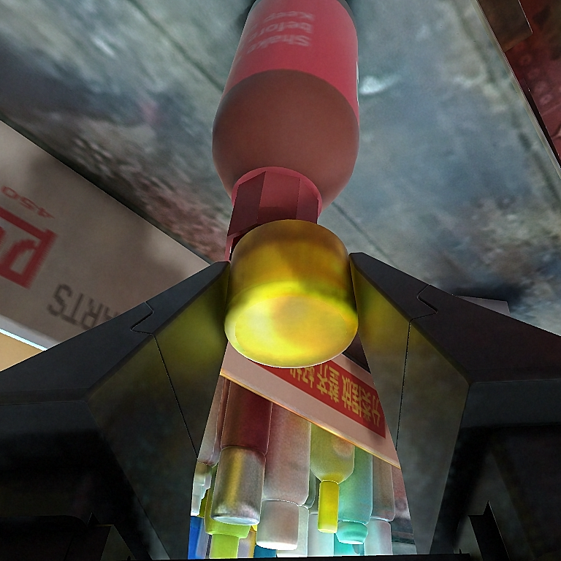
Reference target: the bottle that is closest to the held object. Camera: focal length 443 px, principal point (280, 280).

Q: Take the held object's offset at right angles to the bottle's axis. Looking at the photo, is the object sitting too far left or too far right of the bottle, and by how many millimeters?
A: Too far right, 6.6 mm
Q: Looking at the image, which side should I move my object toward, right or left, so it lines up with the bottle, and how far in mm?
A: Left, 6.6 mm
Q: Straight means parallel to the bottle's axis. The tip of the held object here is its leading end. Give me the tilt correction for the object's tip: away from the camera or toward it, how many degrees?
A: Toward the camera, 8°
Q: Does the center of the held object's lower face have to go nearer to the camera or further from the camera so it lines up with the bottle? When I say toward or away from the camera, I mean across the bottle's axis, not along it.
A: further
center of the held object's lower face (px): (290, 261)
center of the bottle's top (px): (268, 256)
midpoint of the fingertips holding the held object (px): (294, 267)
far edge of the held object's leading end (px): (284, 299)
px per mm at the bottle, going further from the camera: 2.1
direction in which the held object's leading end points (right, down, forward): [0.01, -0.71, 0.70]
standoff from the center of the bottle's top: 4.9 mm
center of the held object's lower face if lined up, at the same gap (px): (266, 269)
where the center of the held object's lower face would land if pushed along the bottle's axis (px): (291, 249)
